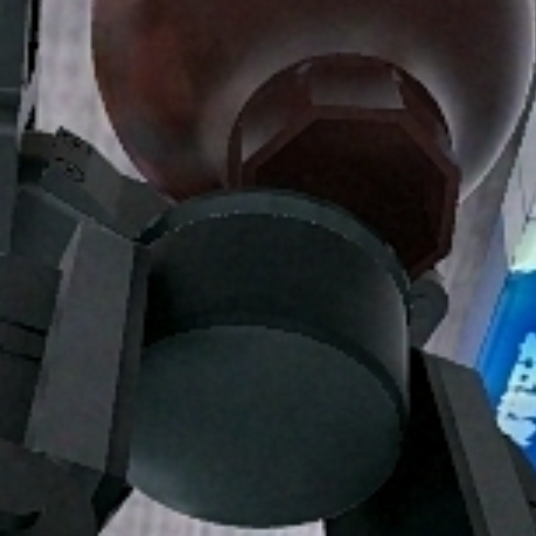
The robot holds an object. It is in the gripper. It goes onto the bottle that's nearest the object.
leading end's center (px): [263, 303]
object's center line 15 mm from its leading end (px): [251, 415]
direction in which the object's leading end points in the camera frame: [0.04, -0.65, 0.75]
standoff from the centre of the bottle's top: 0.005 m
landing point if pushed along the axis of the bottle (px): [262, 279]
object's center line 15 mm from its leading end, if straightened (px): [269, 387]

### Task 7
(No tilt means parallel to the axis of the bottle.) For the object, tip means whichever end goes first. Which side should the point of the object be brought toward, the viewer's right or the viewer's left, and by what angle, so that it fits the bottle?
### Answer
The viewer's left, 8°

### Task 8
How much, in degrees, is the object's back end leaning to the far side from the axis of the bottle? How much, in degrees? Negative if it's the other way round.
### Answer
+12

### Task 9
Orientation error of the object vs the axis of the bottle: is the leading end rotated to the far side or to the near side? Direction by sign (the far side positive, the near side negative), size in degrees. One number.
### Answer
-12

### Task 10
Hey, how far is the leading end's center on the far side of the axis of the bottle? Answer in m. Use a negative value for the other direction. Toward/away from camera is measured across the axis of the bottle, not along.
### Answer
+0.007

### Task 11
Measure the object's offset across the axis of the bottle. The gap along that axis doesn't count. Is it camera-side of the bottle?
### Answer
No.
